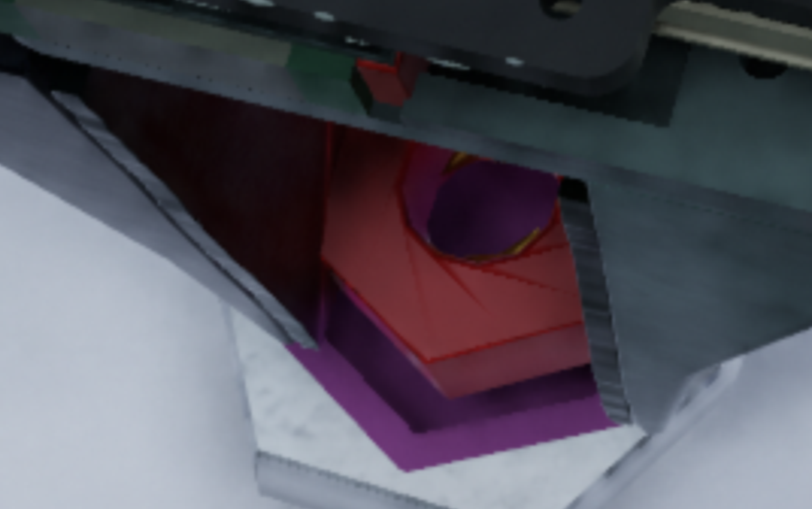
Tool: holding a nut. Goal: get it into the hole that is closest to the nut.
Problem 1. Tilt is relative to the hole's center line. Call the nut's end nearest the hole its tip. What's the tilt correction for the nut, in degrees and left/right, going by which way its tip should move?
10° left
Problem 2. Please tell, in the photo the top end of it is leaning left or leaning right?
left
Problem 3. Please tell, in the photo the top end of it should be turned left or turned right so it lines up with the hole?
right
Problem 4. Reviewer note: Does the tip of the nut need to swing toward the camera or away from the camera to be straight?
The tip needs to swing 4° toward the camera.
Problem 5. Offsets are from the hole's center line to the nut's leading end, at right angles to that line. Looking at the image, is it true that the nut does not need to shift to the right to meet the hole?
Yes
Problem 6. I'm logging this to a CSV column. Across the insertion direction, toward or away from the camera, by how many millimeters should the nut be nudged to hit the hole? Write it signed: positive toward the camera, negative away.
1.9
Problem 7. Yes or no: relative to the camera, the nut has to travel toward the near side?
Yes
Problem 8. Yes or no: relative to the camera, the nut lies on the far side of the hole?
Yes
